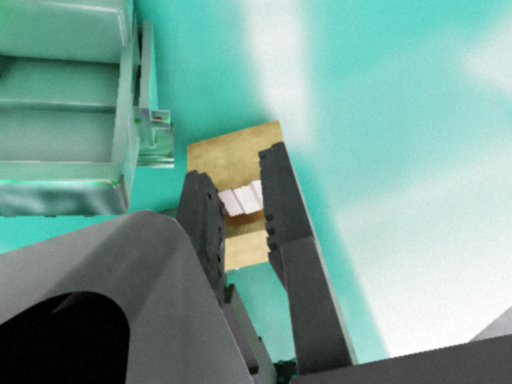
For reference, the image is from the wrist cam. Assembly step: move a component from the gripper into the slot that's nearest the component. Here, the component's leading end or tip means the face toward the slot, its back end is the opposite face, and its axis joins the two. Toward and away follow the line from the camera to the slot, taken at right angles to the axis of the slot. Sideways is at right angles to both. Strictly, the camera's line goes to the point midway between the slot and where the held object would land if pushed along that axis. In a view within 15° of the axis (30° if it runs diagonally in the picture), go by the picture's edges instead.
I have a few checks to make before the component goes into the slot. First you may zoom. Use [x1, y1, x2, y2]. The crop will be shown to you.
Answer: [190, 150, 410, 370]
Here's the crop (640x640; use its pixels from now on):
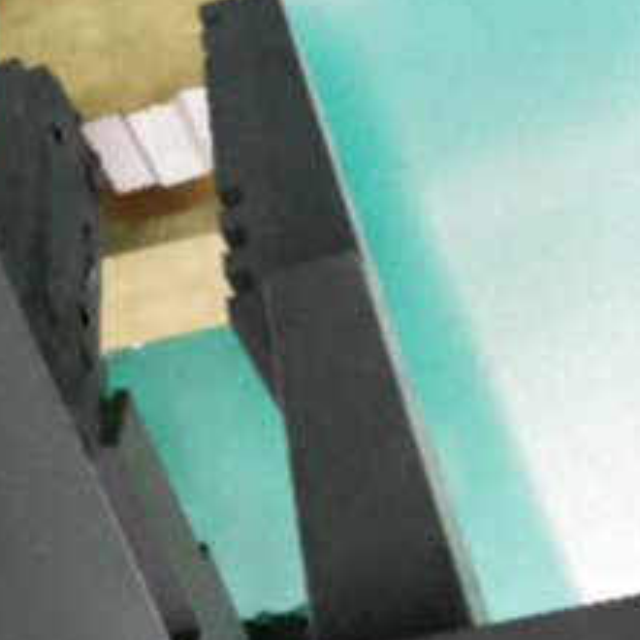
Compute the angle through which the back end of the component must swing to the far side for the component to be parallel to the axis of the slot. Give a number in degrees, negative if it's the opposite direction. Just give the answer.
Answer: -13.6
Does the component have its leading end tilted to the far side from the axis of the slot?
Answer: no
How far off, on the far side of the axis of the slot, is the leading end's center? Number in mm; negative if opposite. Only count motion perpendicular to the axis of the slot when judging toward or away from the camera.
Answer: -9
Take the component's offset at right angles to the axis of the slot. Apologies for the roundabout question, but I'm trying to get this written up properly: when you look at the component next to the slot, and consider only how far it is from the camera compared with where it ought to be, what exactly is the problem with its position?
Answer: It's too close to the camera
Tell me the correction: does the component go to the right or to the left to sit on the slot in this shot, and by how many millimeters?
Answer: To the left, 4 millimeters
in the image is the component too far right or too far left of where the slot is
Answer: too far right
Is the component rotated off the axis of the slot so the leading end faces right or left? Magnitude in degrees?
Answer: 0.7° right
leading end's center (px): (192,167)
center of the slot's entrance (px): (163,183)
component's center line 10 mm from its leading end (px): (156,98)
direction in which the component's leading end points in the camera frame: [0.34, 0.70, 0.63]
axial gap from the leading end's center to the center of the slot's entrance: 12 mm
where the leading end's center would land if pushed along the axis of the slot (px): (219,225)
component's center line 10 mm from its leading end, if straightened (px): (165,113)
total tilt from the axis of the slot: 13.6°
